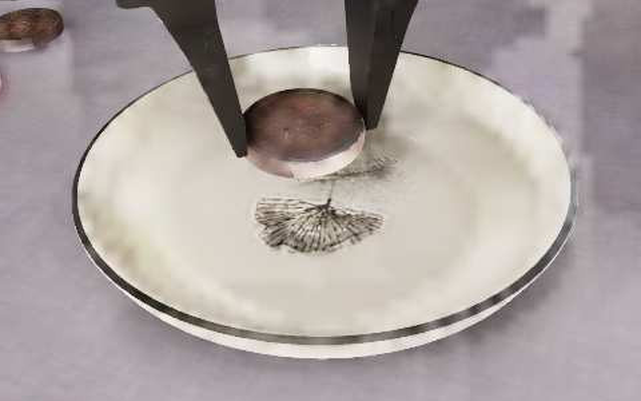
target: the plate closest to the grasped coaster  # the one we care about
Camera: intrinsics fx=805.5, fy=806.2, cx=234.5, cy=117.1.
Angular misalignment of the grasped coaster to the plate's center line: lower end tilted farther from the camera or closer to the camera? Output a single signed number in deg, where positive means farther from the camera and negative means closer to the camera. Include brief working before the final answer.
If it were straight, the grasped coaster would be seen about 56° from end-on
It's seen about 51° from end-on
Its upper end leans 56 - 51 = 5° closer to the camera, so its lower end points farther from the camera
Final answer: +5

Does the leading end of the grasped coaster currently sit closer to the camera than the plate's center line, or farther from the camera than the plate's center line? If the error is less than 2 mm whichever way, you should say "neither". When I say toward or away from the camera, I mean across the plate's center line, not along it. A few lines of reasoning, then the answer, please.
Lower end at (300, 138), plate at (314, 157)
Gap along the axis ≈ 2.9 mm
Pushed straight in, it lands at (301, 145)
Its miss has a component of 12.9 px farther from the camera
Scale that way ≈ 1.54 px/mm
Offset = 12.9 / 1.54 = 8.4 mm
Final answer: Farther

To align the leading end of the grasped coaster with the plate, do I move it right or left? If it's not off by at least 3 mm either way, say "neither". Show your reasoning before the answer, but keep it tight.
Lower end at (300, 138), plate at (314, 157)
Gap along the axis ≈ 2.9 mm
Pushed straight in, it lands at (301, 145)
Its miss has a component of 12.2 px left
Scale that way ≈ 2.71 px/mm
Offset = 12.2 / 2.71 = 4.5 mm
Final answer: Right

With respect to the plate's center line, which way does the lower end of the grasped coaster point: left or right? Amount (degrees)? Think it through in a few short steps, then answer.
Lower end at (300, 138)
10 mm back along its center line: (300, 117)
If it were straight, that would be at (299, 116)
The difference has a component of 0.7 px right
At about 2.75 px/mm, that's 0.7 / 2.75 = 0.3 mm
Its upper end leans asin(0.3 / 10) = 2° that way, so its lower end points left
Final answer: Left, 2°

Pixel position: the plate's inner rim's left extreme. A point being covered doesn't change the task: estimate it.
(81, 168)

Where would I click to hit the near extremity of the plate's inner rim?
(325, 339)

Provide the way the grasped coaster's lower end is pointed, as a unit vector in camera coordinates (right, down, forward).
[0.07, 0.79, 0.61]

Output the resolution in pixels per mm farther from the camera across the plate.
1.6

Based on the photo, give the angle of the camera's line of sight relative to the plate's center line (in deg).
55°

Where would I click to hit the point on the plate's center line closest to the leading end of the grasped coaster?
(313, 151)
